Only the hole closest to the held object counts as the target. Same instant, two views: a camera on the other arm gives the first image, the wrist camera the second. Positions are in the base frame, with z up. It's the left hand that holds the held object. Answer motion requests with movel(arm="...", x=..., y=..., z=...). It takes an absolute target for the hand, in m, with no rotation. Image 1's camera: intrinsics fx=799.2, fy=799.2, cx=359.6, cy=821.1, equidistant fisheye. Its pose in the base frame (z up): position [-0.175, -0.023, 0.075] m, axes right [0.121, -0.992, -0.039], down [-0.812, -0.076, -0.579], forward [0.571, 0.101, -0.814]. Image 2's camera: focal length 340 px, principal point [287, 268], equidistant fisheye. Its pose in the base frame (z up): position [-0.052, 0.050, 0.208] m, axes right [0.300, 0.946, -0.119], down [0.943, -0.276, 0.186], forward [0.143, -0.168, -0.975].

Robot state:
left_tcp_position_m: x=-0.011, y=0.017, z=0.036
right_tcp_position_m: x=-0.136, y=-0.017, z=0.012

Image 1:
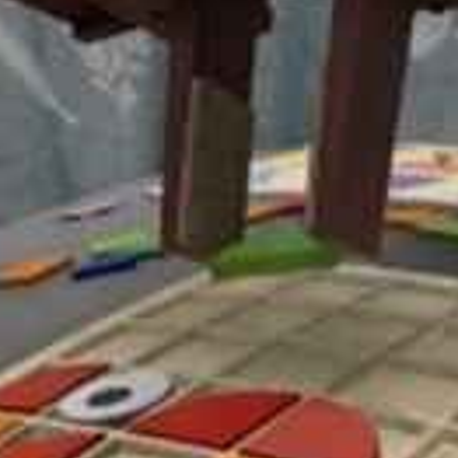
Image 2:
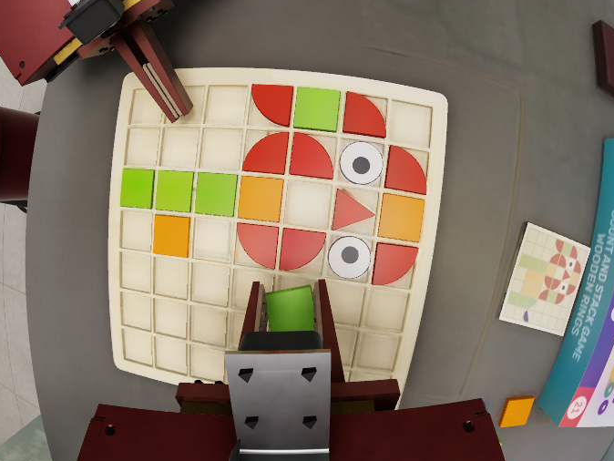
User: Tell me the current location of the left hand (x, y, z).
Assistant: x=-0.011, y=0.017, z=0.036
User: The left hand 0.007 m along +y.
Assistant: movel(arm="left", x=-0.011, y=0.024, z=0.036)
